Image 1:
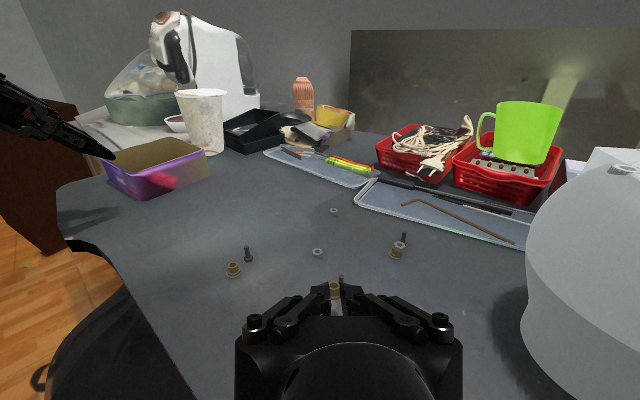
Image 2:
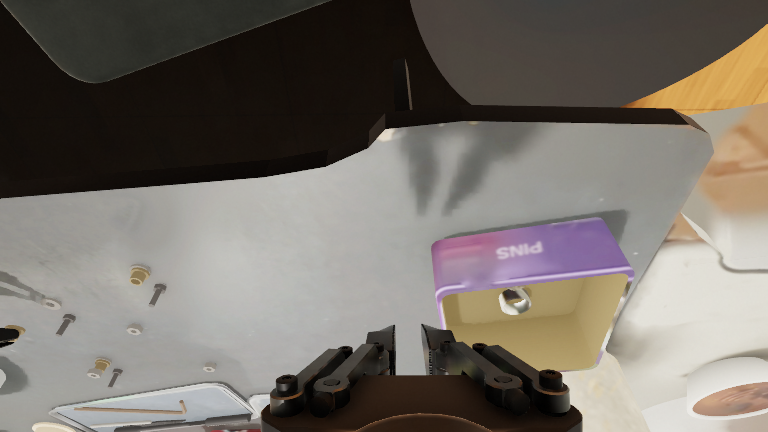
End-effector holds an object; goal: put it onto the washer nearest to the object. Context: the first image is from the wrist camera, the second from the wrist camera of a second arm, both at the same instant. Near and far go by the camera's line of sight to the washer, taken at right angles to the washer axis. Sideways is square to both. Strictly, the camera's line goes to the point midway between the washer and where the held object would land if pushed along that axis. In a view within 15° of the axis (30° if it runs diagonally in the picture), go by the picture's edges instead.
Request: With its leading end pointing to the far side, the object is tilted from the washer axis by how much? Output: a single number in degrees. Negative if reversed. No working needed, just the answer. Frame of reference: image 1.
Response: -7

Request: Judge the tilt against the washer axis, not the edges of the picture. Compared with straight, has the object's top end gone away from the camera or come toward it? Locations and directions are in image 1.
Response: Away

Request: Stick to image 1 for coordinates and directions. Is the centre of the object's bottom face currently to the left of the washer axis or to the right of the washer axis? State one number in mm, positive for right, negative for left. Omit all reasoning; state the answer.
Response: 4.6

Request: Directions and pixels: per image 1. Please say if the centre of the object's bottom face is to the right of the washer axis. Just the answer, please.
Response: yes

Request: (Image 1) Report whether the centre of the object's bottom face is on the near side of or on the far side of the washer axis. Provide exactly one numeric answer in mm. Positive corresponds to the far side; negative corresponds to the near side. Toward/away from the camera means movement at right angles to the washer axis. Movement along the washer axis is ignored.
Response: -10.1

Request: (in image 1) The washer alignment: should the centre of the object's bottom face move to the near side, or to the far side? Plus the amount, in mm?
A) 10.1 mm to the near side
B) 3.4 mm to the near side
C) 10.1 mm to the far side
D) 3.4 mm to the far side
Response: C
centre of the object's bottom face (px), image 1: (333,294)
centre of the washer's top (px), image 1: (328,304)
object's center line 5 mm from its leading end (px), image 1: (333,289)
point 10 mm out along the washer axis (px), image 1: (328,297)
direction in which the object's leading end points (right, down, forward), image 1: [0.01, 0.92, 0.40]
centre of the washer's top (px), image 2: (50,304)
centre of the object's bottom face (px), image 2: (15,329)
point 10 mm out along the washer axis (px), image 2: (43,314)
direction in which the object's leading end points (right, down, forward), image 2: [-0.09, -0.73, 0.67]
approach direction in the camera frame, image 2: [0.00, -0.68, 0.73]
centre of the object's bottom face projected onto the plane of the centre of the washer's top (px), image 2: (35,302)
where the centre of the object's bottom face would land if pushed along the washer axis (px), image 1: (333,314)
